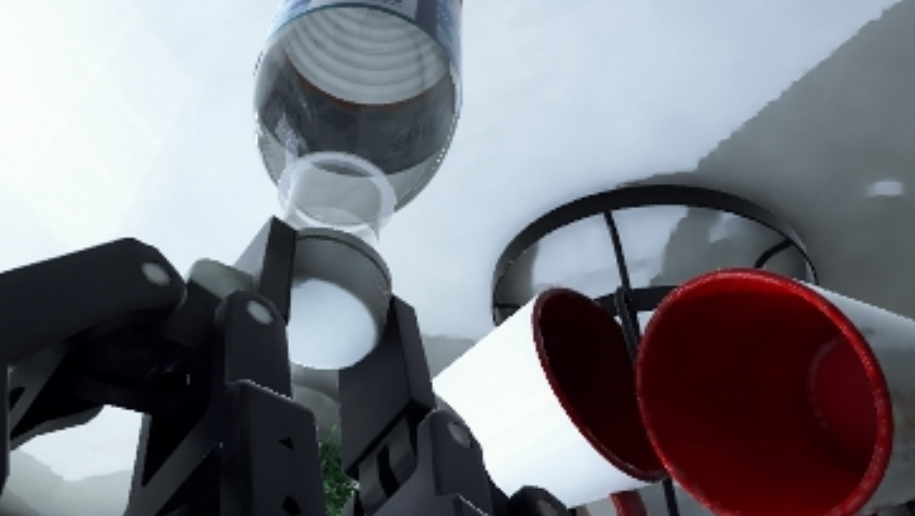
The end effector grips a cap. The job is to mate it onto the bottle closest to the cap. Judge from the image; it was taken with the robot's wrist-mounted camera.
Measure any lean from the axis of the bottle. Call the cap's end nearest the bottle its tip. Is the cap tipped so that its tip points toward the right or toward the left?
Its tip points toward the right.
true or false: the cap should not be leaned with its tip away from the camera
true
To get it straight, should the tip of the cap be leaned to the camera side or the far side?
Lean it 7° to the camera side.
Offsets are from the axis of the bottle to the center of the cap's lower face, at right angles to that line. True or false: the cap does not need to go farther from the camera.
False
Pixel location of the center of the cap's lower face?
(327, 277)
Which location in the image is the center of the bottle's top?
(335, 200)
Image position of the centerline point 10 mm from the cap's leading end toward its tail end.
(318, 309)
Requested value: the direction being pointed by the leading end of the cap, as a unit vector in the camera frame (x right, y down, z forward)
[0.19, -0.52, 0.83]
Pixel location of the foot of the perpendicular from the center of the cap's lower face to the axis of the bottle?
(318, 287)
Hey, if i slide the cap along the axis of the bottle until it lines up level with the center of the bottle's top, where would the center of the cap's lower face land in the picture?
(343, 191)
